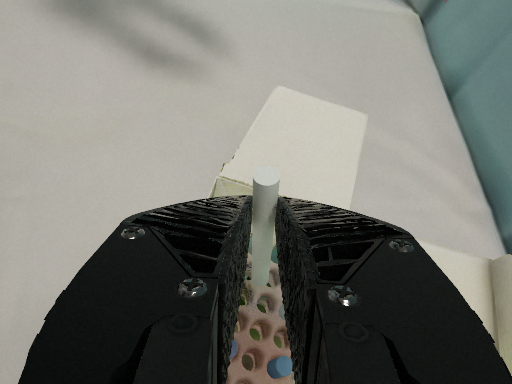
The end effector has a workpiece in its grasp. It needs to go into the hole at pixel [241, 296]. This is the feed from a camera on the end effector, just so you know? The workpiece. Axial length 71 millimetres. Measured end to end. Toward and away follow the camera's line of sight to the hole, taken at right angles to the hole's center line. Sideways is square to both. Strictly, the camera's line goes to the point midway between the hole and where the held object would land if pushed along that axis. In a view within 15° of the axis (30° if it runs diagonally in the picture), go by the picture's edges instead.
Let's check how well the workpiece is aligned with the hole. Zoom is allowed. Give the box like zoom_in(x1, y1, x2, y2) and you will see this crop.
zoom_in(200, 240, 300, 340)
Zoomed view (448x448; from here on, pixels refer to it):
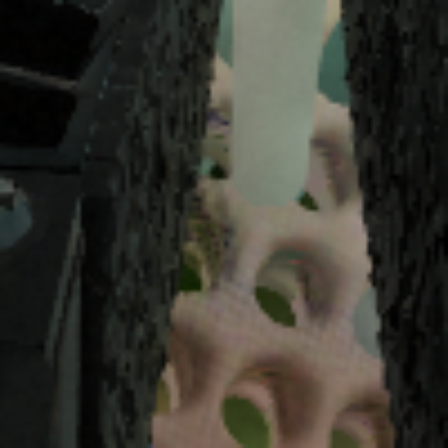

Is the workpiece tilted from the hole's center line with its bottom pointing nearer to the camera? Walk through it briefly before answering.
Bottom at (268, 174)
30 mm back along its center line: (278, 20)
If it were straight, that would be at (328, 76)
The difference has a component of 25.8 px further from the camera
At about 10.45 px/mm, that's 25.8 / 10.45 = 2.5 mm
Its back end leans asin(2.5 / 30) = 5° that way, so its bottom points nearer to the camera
=> yes

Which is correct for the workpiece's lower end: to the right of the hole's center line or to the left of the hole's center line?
right

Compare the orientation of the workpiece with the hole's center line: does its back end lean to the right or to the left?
left

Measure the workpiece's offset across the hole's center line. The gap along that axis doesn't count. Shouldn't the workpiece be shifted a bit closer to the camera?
Yes

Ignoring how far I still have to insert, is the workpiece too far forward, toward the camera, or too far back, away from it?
It's too far back.
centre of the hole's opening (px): (187, 253)
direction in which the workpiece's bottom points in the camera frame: [-0.02, 0.65, 0.76]
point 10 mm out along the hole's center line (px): (200, 230)
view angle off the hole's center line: 15 degrees
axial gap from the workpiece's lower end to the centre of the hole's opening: 22.0 mm
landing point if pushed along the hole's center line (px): (235, 228)
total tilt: 13 degrees
